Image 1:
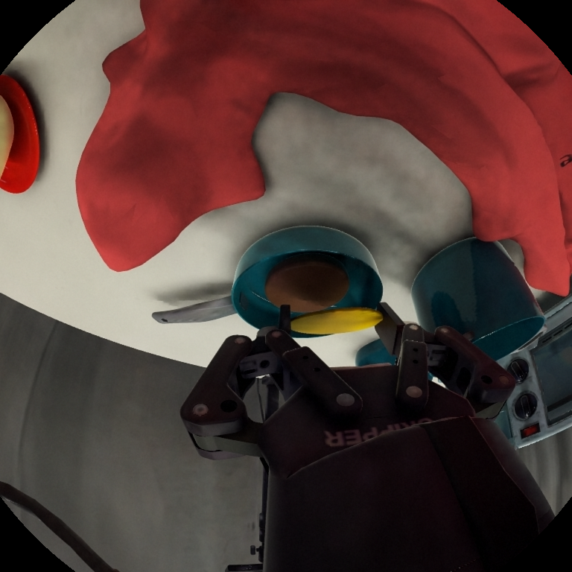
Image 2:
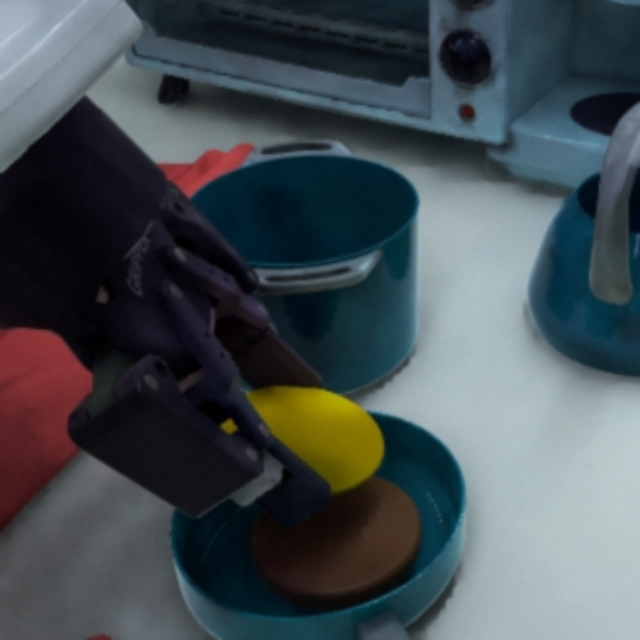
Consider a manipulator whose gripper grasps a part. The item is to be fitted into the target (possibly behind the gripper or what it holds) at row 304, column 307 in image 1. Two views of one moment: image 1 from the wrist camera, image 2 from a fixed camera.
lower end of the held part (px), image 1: (335, 321)
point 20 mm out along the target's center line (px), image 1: (308, 328)
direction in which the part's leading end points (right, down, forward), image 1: [-0.01, -0.92, 0.38]
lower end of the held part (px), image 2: (300, 440)
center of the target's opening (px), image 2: (322, 503)
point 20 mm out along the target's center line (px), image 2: (318, 465)
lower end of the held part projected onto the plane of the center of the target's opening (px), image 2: (303, 475)
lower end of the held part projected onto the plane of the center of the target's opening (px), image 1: (332, 299)
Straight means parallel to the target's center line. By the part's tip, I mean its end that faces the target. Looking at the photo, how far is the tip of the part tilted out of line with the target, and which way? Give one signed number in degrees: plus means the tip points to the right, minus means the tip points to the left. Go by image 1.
2°
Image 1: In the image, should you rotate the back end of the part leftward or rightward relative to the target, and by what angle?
Rightward, 2°
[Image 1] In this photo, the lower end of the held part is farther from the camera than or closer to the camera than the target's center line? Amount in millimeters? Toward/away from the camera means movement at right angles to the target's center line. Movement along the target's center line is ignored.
closer, 3.9 mm
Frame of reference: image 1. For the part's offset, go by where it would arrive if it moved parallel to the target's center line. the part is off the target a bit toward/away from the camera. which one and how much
toward, 3.9 mm
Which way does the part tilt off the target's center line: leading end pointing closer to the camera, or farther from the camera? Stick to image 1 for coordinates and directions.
closer
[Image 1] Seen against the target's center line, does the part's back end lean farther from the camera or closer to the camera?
farther
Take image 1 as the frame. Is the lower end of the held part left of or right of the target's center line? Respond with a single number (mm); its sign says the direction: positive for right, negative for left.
18.7
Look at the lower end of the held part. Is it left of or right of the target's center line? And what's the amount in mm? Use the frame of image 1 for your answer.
right, 18.7 mm
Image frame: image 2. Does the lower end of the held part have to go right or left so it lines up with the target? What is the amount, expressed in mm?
right, 6.0 mm
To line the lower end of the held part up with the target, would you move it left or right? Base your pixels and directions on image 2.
right
